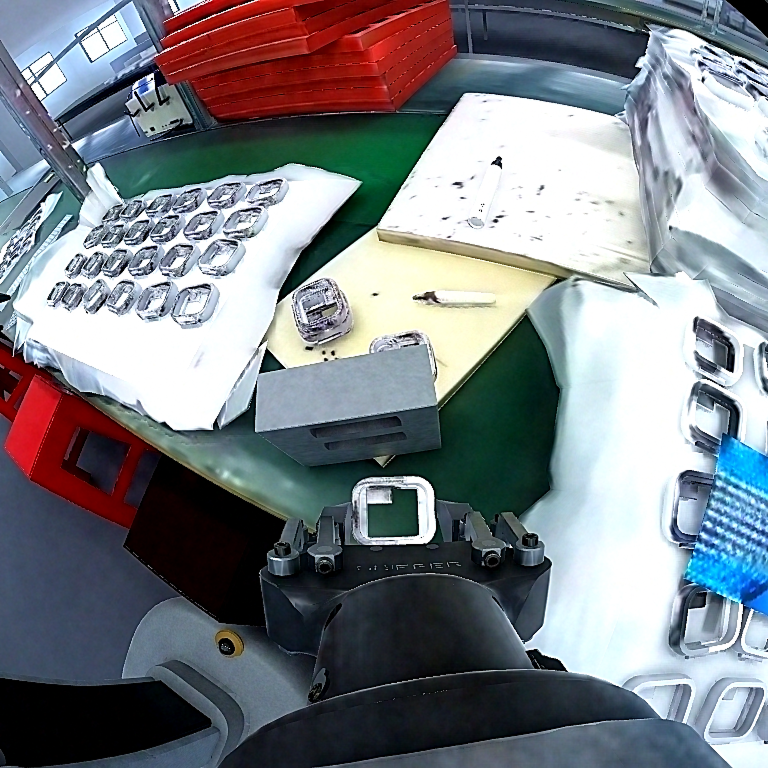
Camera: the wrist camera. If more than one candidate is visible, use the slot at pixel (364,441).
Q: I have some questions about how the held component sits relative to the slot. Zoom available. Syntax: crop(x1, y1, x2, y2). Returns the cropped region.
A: crop(240, 340, 510, 610)
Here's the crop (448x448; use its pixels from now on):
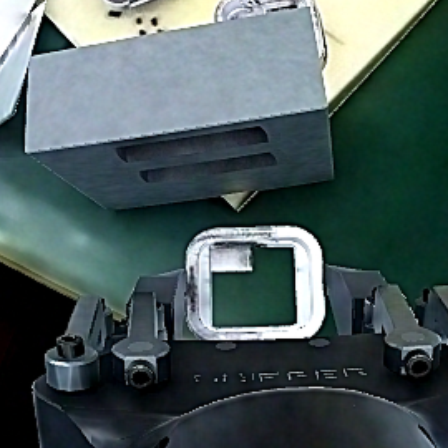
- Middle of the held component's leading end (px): (252, 227)
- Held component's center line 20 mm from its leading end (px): (254, 281)
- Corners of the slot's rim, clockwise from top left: (134, 171), (273, 151), (278, 164), (147, 183)
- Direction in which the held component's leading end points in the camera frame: [-0.02, -0.91, 0.41]
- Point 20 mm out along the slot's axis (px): (211, 216)
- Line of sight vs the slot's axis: 72 degrees
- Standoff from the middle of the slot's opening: 28.4 mm
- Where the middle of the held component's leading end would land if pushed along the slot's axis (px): (244, 154)
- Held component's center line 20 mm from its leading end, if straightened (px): (258, 280)
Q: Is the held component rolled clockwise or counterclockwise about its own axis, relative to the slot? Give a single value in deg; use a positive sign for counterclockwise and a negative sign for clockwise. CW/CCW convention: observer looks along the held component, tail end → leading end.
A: -11
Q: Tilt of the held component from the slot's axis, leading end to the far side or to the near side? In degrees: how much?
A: 2 degrees to the near side
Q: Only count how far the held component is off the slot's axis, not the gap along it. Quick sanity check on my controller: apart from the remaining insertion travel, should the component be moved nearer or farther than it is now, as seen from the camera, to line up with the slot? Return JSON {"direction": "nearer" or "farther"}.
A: {"direction": "farther"}
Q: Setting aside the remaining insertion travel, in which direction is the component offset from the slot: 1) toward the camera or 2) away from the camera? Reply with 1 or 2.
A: 1
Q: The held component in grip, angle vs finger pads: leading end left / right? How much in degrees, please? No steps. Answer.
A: 0 degrees
